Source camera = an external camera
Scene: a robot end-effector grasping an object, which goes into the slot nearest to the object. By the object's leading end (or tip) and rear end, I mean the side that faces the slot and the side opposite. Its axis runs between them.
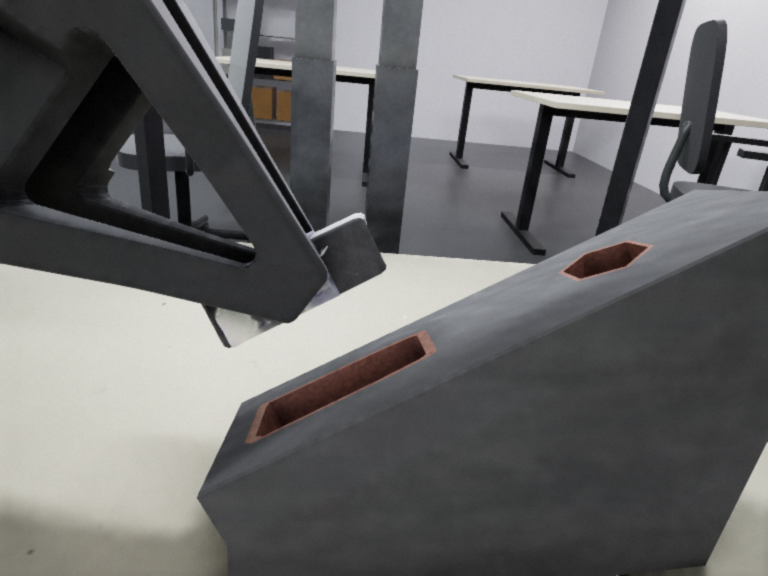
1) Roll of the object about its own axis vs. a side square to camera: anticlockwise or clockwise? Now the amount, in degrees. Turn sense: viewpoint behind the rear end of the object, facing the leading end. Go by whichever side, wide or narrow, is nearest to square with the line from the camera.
Clockwise, 8.2°
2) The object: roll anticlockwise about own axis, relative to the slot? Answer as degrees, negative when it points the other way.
1.4
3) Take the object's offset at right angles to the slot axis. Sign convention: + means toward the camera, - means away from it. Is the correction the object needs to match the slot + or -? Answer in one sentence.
The correction is +.
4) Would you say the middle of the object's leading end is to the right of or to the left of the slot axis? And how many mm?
Right, 1.9 mm
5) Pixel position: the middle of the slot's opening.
[341, 383]
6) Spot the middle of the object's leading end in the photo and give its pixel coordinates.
[309, 303]
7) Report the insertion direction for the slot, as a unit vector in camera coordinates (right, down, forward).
[0.42, 0.88, 0.21]
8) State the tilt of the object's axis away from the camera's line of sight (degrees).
79.8°
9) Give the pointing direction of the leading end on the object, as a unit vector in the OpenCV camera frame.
[0.42, 0.88, 0.21]
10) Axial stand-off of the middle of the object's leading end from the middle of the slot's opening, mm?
18.9 mm
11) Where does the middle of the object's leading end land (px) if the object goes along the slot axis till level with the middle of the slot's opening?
[344, 371]
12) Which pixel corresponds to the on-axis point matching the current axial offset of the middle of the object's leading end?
[304, 312]
